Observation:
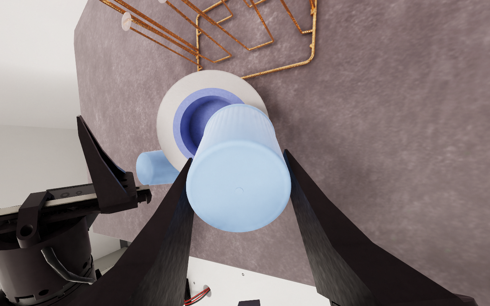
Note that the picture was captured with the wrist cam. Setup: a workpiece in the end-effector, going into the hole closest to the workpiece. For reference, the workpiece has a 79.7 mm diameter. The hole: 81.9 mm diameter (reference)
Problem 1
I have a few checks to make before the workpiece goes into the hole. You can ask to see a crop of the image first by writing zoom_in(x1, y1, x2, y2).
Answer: zoom_in(150, 50, 330, 230)
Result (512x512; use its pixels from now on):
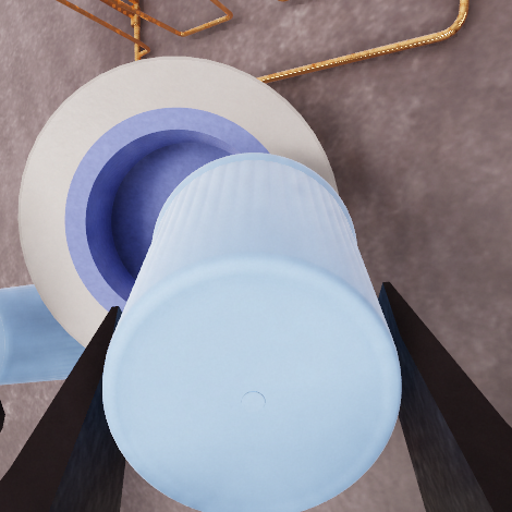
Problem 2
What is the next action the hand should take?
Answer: Swing the workpiece's rear end 9.1° up in the image, pivoting on its leading end. Move the workpiece 32.3 mm left and 11.3 mm up in the image. Then push it straight in.
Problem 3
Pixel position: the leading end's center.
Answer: [255, 258]
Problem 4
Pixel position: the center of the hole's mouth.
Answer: [180, 228]
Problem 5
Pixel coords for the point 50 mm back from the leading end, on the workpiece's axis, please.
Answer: [254, 301]
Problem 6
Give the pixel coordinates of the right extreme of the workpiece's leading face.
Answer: [356, 258]
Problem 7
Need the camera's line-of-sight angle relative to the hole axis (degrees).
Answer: 9.5°
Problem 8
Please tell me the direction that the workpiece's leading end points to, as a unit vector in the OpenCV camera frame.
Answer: [-0.03, -0.32, 0.95]
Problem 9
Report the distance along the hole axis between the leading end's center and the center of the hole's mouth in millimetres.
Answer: Hard to tell from nearly end-on: roughly 8 to 30 mm. A look from the side would help.
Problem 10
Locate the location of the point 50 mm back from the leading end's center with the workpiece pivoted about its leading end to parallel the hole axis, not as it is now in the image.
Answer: [253, 274]
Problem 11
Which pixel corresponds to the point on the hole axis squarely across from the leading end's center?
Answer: [171, 229]
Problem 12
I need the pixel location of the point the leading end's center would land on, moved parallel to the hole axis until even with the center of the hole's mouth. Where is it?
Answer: [255, 253]
